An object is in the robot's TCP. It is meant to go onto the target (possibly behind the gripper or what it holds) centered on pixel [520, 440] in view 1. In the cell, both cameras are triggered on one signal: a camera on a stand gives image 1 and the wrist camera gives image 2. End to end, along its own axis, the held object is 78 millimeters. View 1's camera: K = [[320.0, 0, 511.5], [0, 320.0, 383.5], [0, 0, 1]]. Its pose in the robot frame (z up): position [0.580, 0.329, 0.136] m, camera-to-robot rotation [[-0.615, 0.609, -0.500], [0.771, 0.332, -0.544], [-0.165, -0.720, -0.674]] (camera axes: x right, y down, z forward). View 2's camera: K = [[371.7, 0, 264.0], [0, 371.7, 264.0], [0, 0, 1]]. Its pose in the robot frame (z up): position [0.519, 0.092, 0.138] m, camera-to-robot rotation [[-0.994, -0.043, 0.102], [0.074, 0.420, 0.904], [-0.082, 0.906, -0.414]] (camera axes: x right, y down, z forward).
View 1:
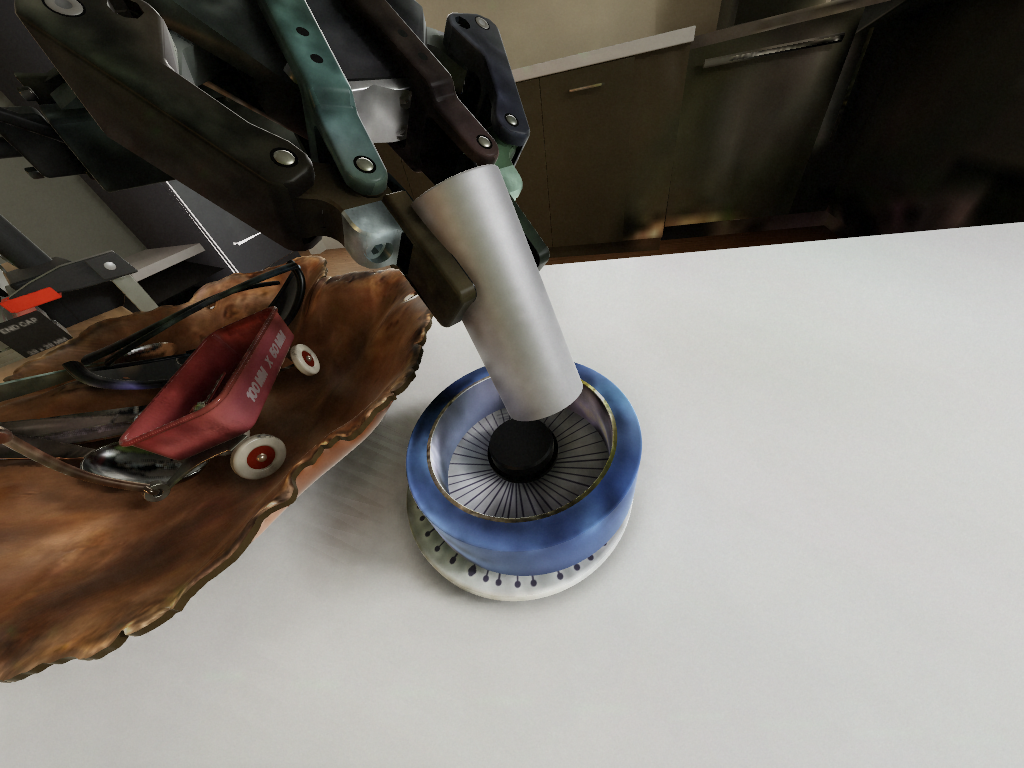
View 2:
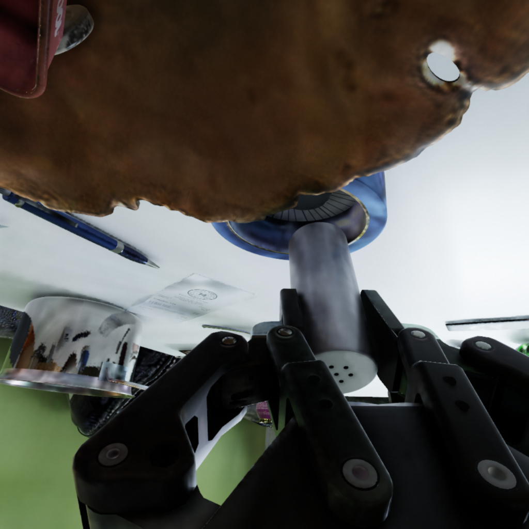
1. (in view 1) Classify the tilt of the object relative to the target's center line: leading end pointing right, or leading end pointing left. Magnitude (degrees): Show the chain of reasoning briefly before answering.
Leading end at [544, 397]
50 mm back along its center line: [491, 277]
If it were straight, that would be at [528, 279]
The difference has a component of 35.0 px left
At about 3.14 px/mm, that's 35.0 / 3.14 = 11.1 mm
Its tail end leans asin(11.1 / 50) = 13° that way, so its leading end points right
Answer: right, 13°
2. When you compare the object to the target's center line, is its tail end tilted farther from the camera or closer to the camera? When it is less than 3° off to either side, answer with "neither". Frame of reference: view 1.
farther
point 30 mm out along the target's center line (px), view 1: [508, 394]
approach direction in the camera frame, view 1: [0.17, 0.72, 0.67]
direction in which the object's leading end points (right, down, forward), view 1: [0.40, 0.84, 0.35]
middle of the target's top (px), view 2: [302, 196]
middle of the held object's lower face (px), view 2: [317, 246]
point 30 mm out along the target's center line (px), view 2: [300, 244]
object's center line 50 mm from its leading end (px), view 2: [328, 317]
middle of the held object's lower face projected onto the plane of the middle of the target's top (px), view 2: [318, 206]
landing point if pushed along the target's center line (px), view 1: [550, 435]
